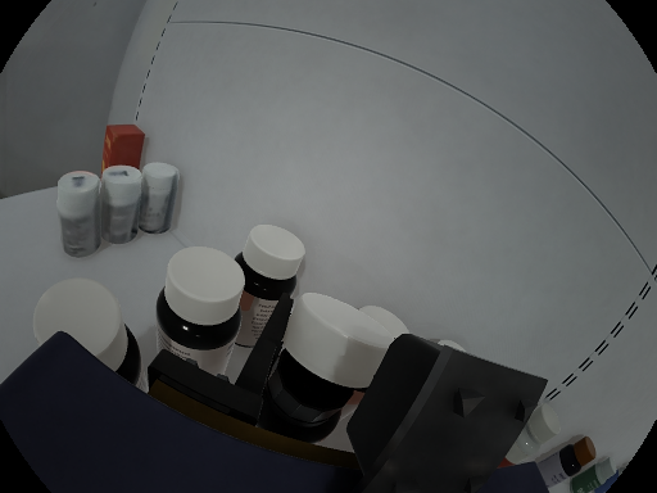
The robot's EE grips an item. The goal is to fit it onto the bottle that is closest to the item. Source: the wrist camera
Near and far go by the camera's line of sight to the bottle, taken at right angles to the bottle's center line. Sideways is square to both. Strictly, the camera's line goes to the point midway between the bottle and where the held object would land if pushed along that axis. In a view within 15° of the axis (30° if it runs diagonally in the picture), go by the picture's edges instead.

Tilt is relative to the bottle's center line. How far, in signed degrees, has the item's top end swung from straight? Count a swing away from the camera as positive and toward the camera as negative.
+21.7°

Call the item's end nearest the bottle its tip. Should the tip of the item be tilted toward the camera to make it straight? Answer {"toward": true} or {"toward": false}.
{"toward": false}

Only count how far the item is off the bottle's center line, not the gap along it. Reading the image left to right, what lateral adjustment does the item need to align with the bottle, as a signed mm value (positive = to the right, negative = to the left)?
+1.9 mm

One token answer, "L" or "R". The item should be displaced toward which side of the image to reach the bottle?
R

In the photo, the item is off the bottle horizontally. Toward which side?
The left side
